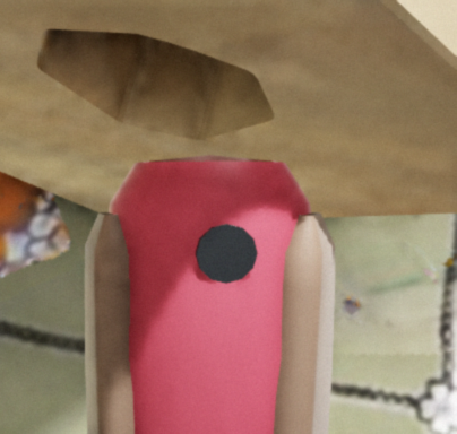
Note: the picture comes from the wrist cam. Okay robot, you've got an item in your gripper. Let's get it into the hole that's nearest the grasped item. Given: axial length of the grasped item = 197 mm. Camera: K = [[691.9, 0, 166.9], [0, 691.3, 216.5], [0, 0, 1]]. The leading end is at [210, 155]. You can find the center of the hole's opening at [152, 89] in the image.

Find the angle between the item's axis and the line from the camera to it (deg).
88 deg
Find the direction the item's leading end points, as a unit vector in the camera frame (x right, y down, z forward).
[0.01, -1.00, -0.05]
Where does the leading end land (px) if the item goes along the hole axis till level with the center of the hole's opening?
[234, 56]
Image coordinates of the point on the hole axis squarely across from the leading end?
[129, 173]
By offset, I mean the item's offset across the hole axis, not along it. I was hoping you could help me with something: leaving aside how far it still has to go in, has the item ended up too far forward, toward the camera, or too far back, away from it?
forward
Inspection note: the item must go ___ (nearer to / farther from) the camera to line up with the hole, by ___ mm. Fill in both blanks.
Farther from, 16.6 mm
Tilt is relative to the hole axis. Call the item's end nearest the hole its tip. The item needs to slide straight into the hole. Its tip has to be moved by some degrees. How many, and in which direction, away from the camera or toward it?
16 degrees, away from the camera.
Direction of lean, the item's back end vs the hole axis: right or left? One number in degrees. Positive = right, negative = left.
14
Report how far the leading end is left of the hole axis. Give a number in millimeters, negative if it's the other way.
-9.5
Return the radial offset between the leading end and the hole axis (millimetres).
19.1 mm
